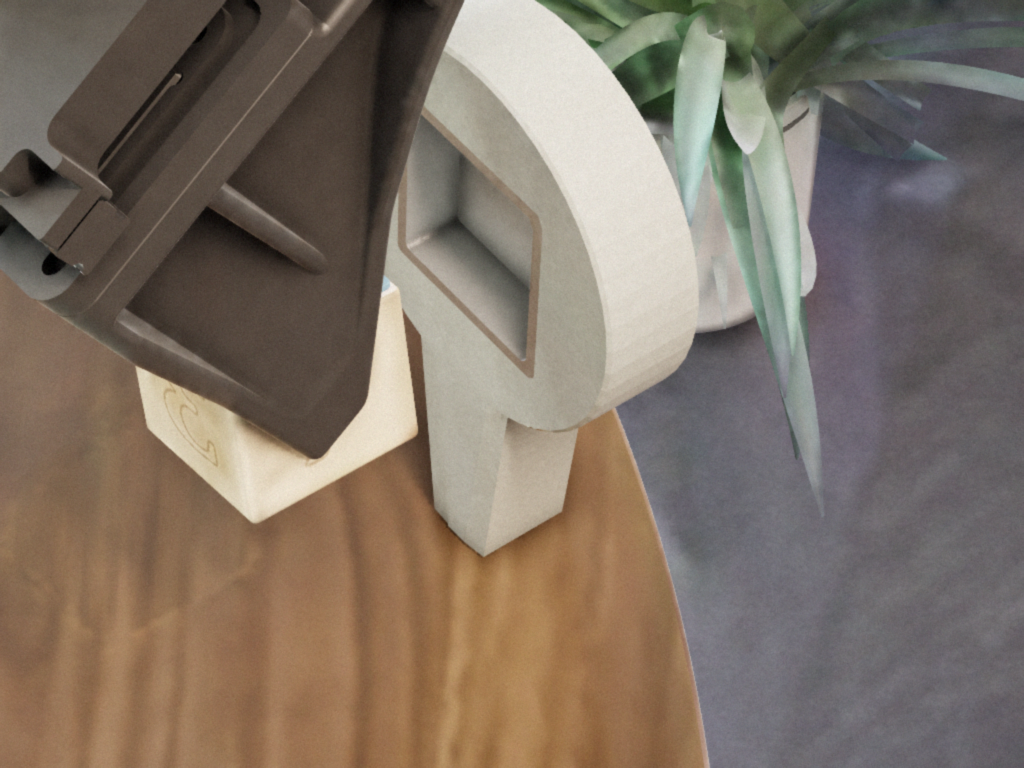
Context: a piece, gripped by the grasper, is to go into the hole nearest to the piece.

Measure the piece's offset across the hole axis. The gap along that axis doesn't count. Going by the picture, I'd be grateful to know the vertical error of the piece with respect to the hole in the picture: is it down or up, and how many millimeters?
Down, 2.3 mm
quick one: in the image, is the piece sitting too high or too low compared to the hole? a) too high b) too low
b
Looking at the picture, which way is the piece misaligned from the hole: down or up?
Down
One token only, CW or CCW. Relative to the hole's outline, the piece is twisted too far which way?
CCW
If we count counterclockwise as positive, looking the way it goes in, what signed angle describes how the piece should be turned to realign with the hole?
-10°
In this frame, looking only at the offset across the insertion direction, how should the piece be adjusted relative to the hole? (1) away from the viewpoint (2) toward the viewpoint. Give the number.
2
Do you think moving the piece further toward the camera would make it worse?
No
